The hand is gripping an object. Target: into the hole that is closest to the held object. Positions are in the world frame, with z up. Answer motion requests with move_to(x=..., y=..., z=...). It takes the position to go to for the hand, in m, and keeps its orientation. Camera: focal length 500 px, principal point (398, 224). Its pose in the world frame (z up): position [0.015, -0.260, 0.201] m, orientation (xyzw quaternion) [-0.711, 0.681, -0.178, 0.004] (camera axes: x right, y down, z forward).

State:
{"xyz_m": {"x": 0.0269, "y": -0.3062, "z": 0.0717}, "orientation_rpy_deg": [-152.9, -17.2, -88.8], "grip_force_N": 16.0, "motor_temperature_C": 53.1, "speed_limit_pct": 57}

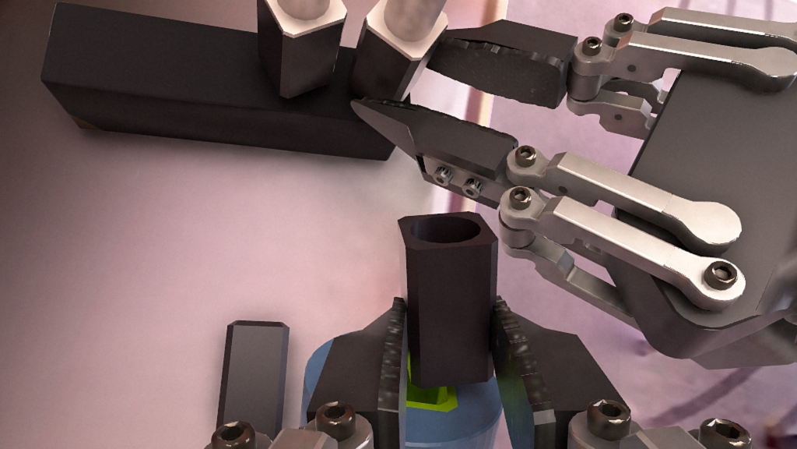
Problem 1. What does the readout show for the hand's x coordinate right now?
0.0269

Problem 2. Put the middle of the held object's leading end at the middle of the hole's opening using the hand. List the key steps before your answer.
Now at {"x": 0.0269, "y": -0.3062, "z": 0.0717}
Move by {"x": -0.0028, "y": 0.0097, "z": -0.0057}
x: 0.0269 - 0.0028 = 0.0241
y: -0.3062 + 0.0097 = -0.2965
z: 0.0717 - 0.0057 = 0.0660
Answer: move_to(x=0.0241, y=-0.2965, z=0.0660)
